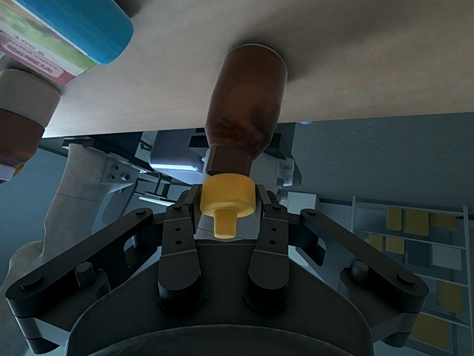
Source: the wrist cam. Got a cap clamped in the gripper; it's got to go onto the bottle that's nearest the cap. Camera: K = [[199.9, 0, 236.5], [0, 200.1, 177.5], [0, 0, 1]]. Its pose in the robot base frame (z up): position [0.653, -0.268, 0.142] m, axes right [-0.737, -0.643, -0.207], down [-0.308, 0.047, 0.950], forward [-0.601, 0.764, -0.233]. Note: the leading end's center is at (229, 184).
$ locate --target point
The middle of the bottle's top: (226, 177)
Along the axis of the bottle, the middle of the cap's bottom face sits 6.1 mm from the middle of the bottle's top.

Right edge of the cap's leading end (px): (254, 185)
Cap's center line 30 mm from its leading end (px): (228, 222)
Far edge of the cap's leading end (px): (227, 194)
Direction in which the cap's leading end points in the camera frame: [-0.01, -0.89, 0.45]
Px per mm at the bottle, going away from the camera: 0.3
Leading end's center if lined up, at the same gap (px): (224, 184)
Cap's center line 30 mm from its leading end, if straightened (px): (220, 223)
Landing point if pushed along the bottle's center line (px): (230, 177)
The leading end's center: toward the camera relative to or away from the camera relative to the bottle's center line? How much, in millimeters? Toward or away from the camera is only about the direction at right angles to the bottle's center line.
Unclear from this view: probably between 5.0 mm toward and 10.0 mm away. A closer look or another angle would help.
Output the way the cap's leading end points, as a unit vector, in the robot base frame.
[0.01, 0.31, -0.95]
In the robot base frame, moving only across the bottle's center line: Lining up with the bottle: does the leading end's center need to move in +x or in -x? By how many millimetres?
+x, 1.0 mm
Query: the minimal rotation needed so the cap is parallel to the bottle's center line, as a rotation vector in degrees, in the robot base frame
[-18, 1, 0]
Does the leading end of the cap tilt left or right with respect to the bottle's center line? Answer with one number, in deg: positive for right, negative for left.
-11
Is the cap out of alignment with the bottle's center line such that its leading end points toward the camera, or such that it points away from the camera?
Away
